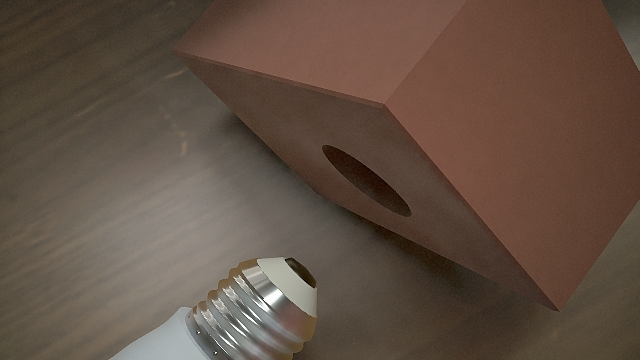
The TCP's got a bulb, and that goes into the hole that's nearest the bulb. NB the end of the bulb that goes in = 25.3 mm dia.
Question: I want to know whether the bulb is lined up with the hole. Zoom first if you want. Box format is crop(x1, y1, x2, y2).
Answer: crop(150, 10, 500, 360)
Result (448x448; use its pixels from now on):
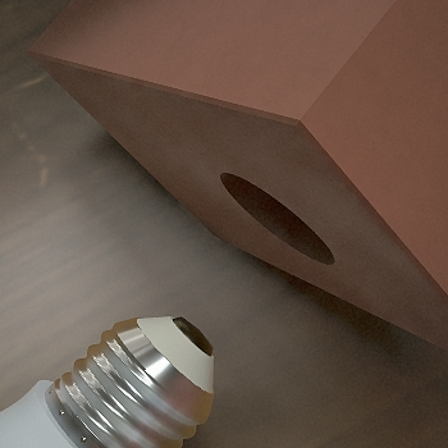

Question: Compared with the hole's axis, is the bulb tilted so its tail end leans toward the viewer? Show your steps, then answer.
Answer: If it were straight, the bulb would be seen about 86° from end-on
It's seen about 96° from end-on
Its tail end leans 96 - 86 = 10° away from the viewer, so its leading end points toward the viewer
Answer: No

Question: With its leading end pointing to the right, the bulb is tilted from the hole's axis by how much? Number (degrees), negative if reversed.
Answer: 5

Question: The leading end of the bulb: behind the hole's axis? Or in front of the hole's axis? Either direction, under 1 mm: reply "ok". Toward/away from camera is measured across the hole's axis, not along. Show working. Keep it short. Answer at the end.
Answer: Leading end at (199, 329), hole at (276, 219)
Gap along the axis ≈ 24.3 mm
Pushed straight in, it lands at (279, 228)
Its miss has a component of 5.5 px away from the viewer
Scale that way ≈ 1.07 px/mm
Offset = 5.5 / 1.07 = 5.1 mm
Answer: Behind

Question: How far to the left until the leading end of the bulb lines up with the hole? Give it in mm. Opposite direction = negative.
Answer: 1.5

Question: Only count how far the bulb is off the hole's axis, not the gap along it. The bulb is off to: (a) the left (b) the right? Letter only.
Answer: b

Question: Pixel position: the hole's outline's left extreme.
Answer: (220, 174)

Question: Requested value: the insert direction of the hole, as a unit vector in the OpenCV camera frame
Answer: [0.62, -0.77, 0.16]

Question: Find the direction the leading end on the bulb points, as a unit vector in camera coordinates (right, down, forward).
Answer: [0.69, -0.72, -0.01]

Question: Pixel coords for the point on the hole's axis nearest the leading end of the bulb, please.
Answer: (194, 323)
